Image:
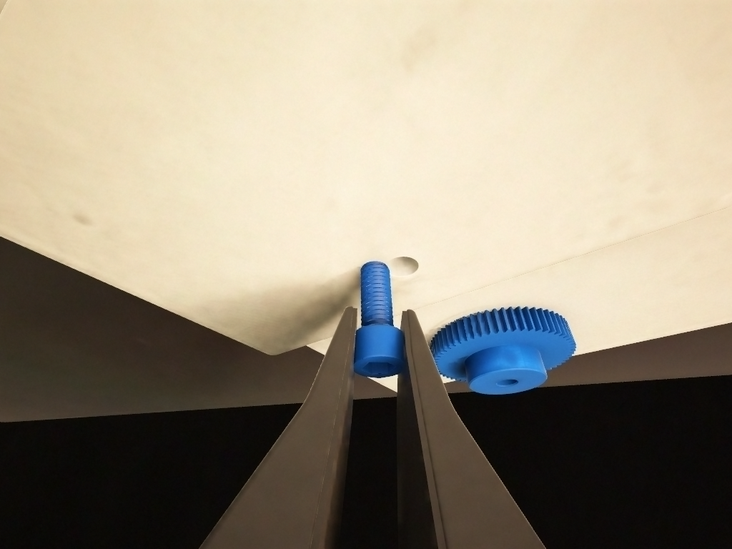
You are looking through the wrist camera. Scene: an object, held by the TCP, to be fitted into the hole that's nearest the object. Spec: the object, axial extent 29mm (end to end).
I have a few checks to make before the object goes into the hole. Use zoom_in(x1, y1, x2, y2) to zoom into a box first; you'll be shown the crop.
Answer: zoom_in(310, 230, 450, 370)
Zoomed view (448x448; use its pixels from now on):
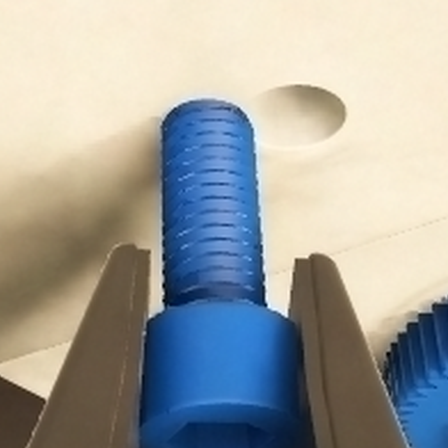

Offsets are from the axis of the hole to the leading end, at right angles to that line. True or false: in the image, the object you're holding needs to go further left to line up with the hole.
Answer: False

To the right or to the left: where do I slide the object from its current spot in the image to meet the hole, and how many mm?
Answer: To the right, 7.5 mm

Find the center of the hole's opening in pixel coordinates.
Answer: (293, 119)

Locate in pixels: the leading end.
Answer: (207, 128)

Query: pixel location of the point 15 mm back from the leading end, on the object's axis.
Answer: (213, 277)

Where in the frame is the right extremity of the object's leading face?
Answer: (254, 124)

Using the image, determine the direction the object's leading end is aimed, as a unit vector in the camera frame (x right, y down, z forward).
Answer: [-0.02, -0.79, 0.61]

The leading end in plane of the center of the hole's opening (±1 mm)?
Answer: Yes

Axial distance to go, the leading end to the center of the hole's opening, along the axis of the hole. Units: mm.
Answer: 0.3 mm

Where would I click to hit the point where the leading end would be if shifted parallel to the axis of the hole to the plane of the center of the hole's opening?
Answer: (207, 125)

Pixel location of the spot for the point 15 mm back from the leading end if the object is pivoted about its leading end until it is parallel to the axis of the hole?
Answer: (211, 279)
